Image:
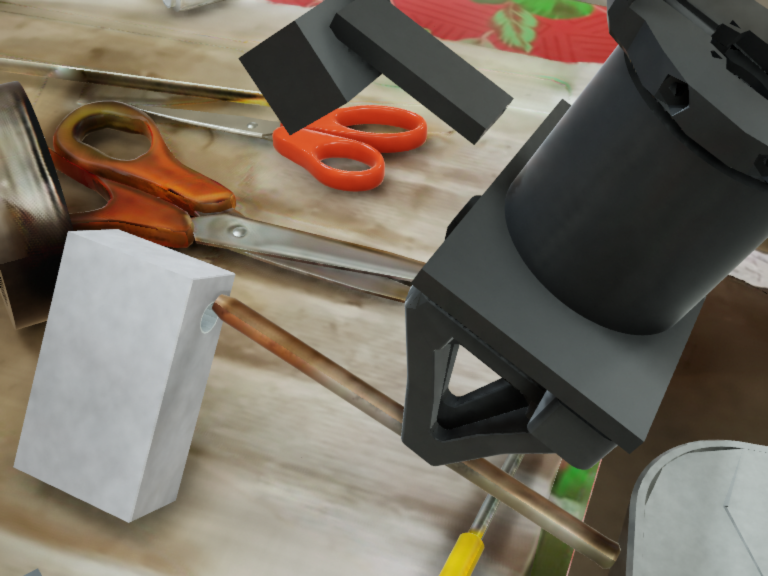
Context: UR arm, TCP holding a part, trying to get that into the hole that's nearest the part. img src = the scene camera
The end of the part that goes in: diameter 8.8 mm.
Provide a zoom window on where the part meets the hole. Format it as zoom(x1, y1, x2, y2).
zoom(190, 240, 300, 350)
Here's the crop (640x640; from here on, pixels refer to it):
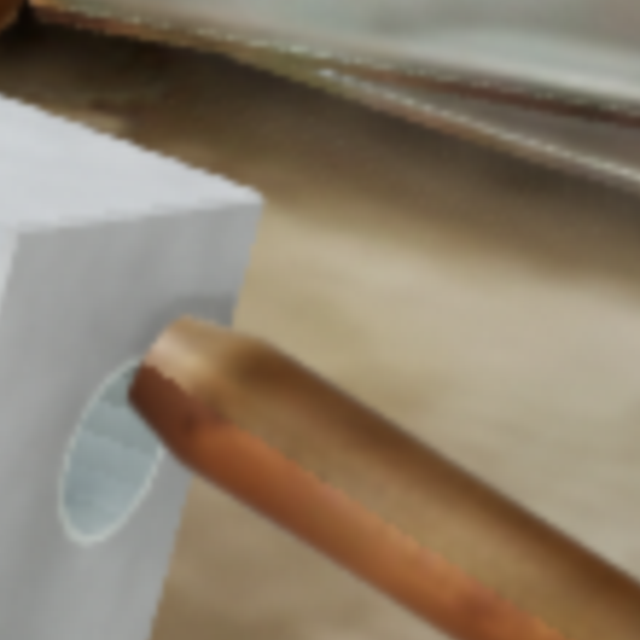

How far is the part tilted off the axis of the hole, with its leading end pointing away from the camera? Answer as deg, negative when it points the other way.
-12

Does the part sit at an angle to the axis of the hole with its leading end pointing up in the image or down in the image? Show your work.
Leading end at (158, 360)
20 mm back along its center line: (442, 544)
If it were straight, that would be at (452, 475)
The difference has a component of 68.0 px down in the image
At about 17.46 px/mm, that's 68.0 / 17.46 = 3.9 mm
Its rear end leans asin(3.9 / 20) = 11° that way, so its leading end points up in the image
Final answer: Up

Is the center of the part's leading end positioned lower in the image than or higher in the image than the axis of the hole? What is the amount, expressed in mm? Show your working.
Leading end at (158, 360), hole at (116, 450)
Gap along the axis ≈ 3.0 mm
Pushed straight in, it lands at (115, 343)
Its miss has a component of 99.1 px up in the image
Scale that way ≈ 17.1 px/mm
Offset = 99.1 / 17.1 = 5.8 mm
Final answer: 5.8 mm higher

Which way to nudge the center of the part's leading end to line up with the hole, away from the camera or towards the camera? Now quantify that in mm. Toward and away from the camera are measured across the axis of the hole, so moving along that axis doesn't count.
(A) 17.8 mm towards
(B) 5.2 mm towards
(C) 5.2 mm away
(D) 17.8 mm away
C

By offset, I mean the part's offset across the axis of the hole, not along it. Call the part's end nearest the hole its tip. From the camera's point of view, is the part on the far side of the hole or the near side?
The near side

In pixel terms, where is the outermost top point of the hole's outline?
(150, 365)

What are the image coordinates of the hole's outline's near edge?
(76, 435)

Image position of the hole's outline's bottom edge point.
(81, 535)

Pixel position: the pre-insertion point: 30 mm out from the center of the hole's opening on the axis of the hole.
(553, 623)

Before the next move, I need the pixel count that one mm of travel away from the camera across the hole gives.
7.7
